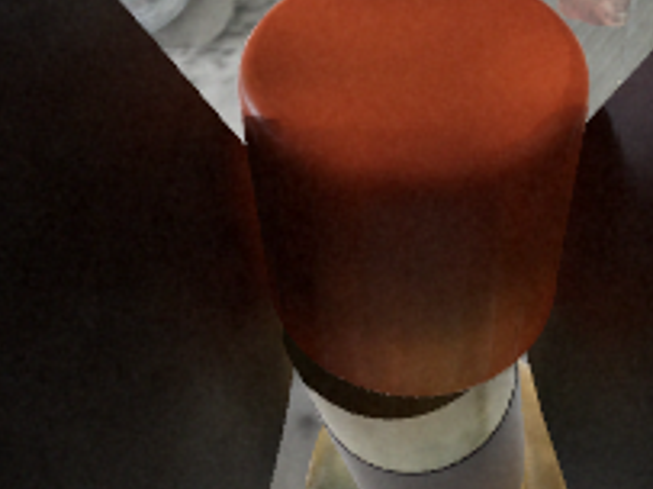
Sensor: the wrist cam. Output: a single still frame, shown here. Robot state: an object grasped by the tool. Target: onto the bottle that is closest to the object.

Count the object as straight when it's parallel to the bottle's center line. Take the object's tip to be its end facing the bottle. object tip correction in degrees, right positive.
9.8
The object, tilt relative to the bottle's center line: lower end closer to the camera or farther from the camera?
Closer
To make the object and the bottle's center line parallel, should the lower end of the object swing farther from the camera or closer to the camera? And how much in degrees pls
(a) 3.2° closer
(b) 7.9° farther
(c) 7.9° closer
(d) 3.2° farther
b
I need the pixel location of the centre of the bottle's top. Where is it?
[391, 290]
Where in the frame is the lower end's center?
[408, 254]
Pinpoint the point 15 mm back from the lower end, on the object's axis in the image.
[410, 121]
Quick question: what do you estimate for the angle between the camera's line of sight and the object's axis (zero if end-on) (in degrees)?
36.8
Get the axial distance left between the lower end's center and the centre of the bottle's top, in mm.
5
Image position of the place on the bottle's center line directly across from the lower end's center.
[382, 263]
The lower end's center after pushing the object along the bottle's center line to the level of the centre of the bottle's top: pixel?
[415, 282]
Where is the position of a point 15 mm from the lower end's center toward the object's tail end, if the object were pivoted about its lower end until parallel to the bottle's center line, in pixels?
[382, 151]
